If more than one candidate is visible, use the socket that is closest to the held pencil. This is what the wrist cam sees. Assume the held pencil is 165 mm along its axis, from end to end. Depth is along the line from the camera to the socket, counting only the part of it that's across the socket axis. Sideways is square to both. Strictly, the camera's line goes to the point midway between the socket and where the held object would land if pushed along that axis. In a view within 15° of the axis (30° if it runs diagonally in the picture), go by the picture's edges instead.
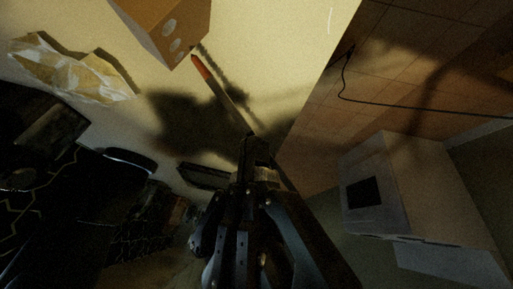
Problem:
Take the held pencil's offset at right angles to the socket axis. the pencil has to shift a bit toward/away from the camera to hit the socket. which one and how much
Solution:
toward, 4.3 mm
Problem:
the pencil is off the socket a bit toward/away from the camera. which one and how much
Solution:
away, 4.3 mm
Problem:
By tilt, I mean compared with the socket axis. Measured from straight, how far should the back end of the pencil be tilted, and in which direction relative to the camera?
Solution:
2°, toward the camera
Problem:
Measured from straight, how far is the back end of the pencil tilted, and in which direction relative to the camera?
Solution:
2°, away from the camera
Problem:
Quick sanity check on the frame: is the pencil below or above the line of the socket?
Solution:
Above
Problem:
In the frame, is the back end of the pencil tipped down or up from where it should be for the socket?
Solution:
down
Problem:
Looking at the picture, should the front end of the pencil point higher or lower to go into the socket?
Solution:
lower
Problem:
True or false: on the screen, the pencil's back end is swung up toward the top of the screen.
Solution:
False
